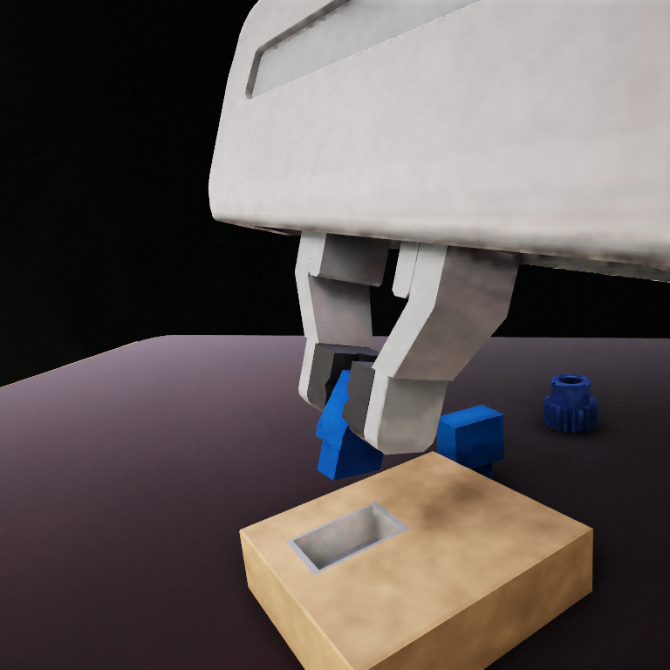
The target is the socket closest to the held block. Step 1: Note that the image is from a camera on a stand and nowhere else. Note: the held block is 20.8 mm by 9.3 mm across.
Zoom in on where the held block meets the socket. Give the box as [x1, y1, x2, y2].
[230, 410, 480, 660]
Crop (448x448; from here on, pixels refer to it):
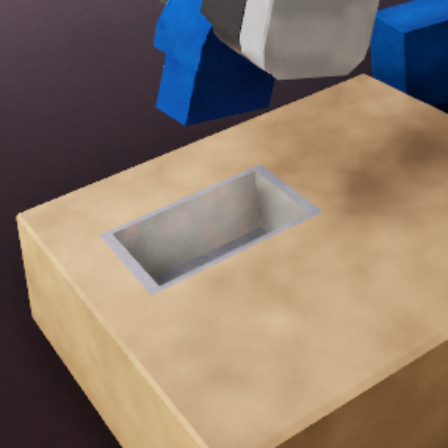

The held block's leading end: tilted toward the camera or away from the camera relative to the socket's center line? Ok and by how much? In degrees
4 degrees toward

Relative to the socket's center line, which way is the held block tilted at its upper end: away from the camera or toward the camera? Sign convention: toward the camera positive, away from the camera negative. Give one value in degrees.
-4

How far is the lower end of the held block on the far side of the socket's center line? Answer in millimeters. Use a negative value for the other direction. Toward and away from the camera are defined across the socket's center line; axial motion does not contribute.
2

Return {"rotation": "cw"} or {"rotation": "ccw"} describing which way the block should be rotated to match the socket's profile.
{"rotation": "cw"}

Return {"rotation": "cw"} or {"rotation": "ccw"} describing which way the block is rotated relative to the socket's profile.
{"rotation": "ccw"}

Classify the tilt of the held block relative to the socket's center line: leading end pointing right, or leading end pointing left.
Left
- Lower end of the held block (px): (214, 107)
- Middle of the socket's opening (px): (211, 223)
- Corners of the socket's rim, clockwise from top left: (110, 234), (255, 170), (312, 211), (159, 286)
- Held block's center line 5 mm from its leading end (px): (220, 74)
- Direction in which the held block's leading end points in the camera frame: [-0.19, 0.97, 0.14]
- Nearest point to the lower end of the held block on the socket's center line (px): (200, 115)
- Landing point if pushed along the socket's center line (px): (225, 213)
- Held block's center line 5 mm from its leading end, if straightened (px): (210, 75)
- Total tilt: 17 degrees
